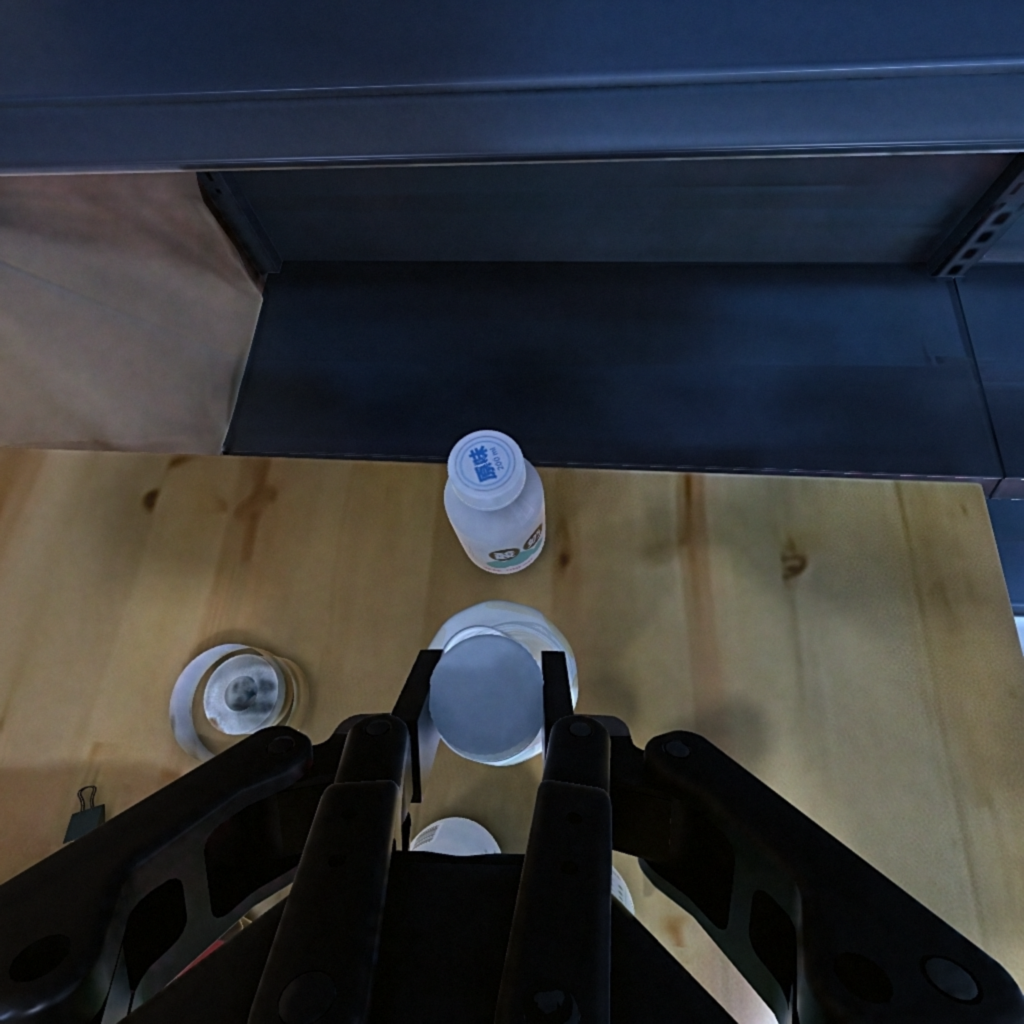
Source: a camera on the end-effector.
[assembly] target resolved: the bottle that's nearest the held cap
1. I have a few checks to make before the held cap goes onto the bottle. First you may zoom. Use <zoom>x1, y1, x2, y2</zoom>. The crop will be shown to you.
<zoom>340, 560, 620, 840</zoom>
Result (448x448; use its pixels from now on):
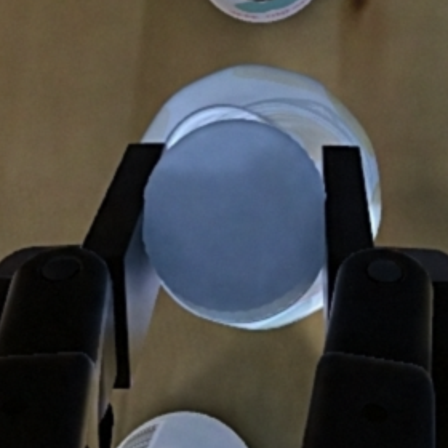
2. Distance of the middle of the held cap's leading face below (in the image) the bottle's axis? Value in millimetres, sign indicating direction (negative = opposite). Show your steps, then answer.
Leading end at [241, 227], bottle at [221, 168]
Gap along the axis ≈ 17.9 mm
Pushed straight on, it lands at [251, 229]
Its miss has a component of 61.6 px toward the bottom of the picture
Scale that way ≈ 5.49 px/mm
Offset = 61.6 / 5.49 = 11.2 mm
Answer: 11.2
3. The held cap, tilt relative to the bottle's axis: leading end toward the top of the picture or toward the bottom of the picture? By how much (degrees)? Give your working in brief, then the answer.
Leading end at [241, 227]
10 mm back along its center line: [235, 215]
If it were straight, that would be at [235, 225]
The difference has a component of 10.8 px toward the top of the picture
At about 6.63 px/mm, that's 10.8 / 6.63 = 1.6 mm
Its tail end leans asin(1.6 / 10) = 9° that way, so its leading end points toward the bottom of the picture
Answer: 9 degrees down
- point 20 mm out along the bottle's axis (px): [206, 158]
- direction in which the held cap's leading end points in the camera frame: [0.06, 0.49, 0.87]
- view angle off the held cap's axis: 12 degrees
